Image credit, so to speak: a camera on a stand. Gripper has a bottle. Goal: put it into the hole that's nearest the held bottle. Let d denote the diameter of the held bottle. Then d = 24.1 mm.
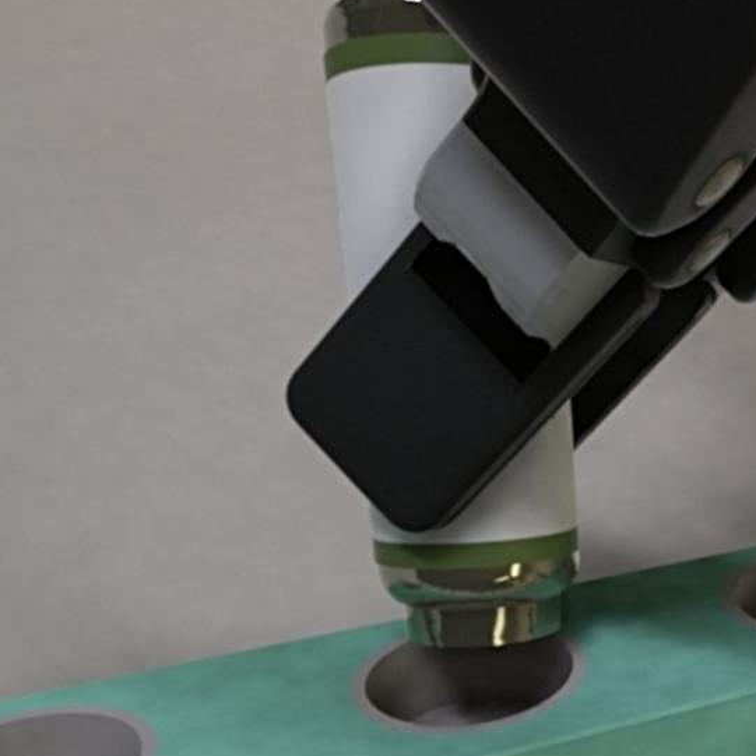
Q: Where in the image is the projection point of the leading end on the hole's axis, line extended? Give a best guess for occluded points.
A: (466, 644)
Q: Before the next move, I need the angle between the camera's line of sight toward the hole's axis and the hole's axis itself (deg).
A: 61
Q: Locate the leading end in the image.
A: (484, 630)
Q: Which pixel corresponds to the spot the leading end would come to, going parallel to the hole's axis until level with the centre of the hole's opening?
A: (488, 656)
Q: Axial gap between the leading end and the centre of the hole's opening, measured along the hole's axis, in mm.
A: 4 mm
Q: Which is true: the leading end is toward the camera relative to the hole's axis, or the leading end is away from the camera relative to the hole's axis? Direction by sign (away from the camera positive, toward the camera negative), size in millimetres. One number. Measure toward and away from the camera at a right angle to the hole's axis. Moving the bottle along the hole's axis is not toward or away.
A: 3
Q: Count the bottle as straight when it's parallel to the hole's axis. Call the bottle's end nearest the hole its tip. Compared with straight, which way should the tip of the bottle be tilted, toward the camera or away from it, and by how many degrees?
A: Away from the camera, 15°
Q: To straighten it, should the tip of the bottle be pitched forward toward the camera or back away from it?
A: The tip should be pitched back away from the camera.
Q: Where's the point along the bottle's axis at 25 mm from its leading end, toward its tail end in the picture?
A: (467, 422)
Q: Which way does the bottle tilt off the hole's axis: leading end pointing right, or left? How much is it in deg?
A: 3 degrees left
